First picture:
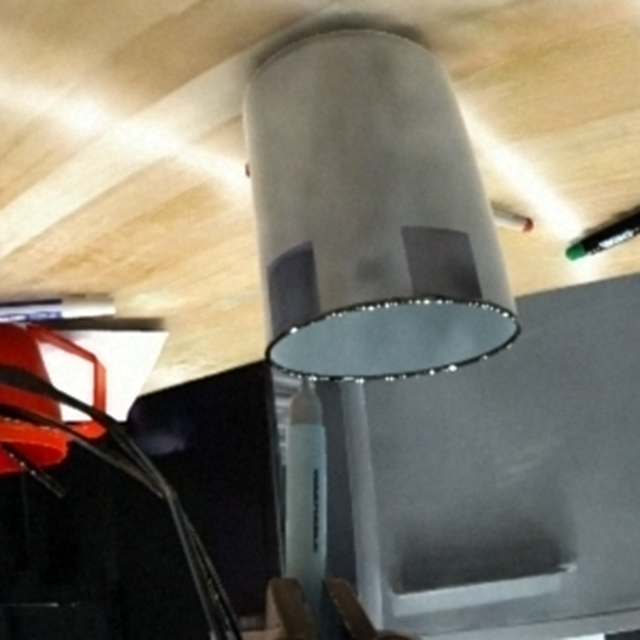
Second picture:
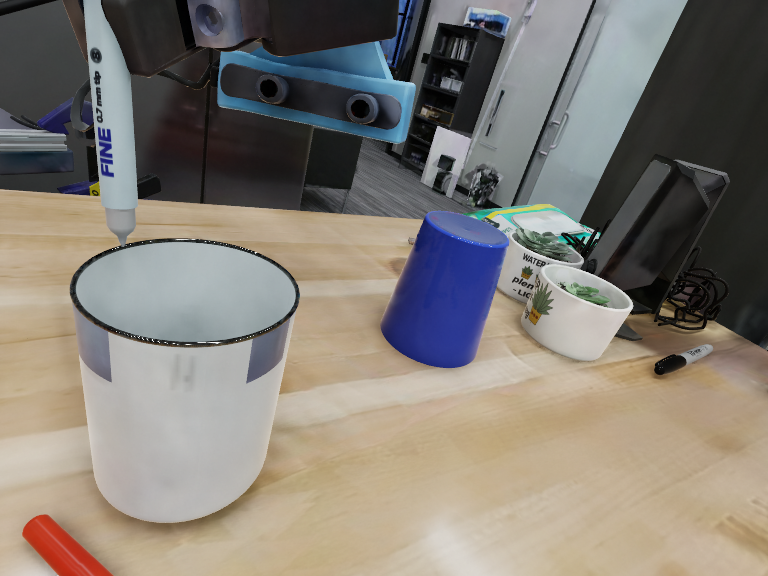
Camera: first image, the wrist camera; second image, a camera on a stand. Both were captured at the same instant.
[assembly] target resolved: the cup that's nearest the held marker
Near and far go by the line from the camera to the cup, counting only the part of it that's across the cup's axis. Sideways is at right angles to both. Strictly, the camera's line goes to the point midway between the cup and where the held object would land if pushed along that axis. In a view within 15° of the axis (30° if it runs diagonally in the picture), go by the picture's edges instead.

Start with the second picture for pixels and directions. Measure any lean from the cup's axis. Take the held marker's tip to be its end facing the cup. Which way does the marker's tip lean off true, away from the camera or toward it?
Toward
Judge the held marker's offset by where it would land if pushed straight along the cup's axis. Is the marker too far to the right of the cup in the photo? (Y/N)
N
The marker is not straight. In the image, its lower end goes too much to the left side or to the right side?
right
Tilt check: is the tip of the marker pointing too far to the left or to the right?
right
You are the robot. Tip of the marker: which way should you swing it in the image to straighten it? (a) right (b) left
b
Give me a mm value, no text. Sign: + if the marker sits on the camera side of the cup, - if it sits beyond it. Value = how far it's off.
-12.2
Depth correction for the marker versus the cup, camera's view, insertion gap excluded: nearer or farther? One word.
nearer
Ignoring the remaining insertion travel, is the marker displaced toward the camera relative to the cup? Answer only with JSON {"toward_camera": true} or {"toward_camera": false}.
{"toward_camera": false}
